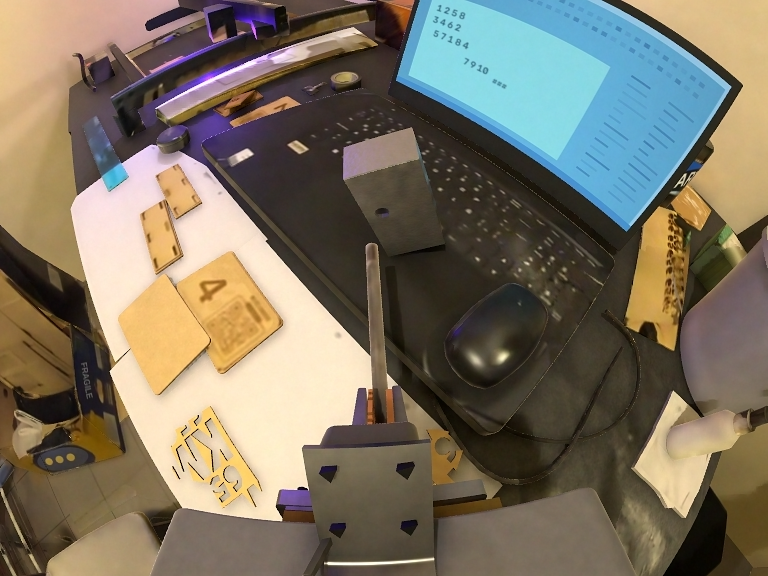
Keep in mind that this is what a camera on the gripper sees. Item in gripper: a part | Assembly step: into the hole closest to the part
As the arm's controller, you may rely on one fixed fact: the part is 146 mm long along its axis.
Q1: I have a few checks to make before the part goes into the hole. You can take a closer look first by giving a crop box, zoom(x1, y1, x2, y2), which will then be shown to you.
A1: zoom(320, 190, 440, 310)
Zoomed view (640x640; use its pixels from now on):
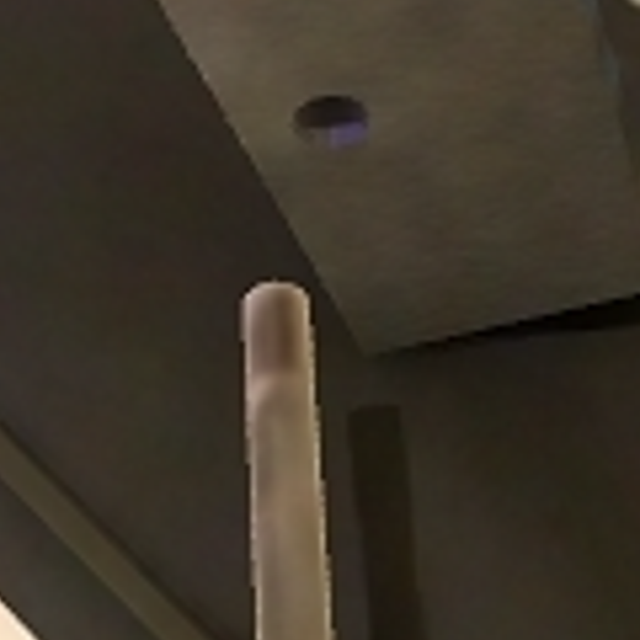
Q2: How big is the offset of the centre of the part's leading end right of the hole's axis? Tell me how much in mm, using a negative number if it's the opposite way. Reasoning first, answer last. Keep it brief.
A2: Leading end at (275, 303), hole at (330, 121)
Gap along the axis ≈ 31.0 mm
Pushed straight in, it lands at (264, 114)
Its miss has a component of 66.0 px left
Scale that way ≈ 7.51 px/mm
Offset = 66.0 / 7.51 = 8.8 mm
=> -8.8
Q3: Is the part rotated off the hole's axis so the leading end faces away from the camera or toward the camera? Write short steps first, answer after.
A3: Leading end at (275, 303)
30 mm back along its center line: (287, 504)
If it were straight, that would be at (289, 517)
The difference has a component of 12.0 px toward the camera
At about 4.24 px/mm, that's 12.0 / 4.24 = 2.8 mm
Its tail end leans asin(2.8 / 30) = 5° that way, so its leading end points away from the camera
=> Away
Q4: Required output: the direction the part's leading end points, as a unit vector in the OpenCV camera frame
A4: [-0.06, -0.83, 0.55]
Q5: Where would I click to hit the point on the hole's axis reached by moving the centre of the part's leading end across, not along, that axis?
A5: (347, 309)
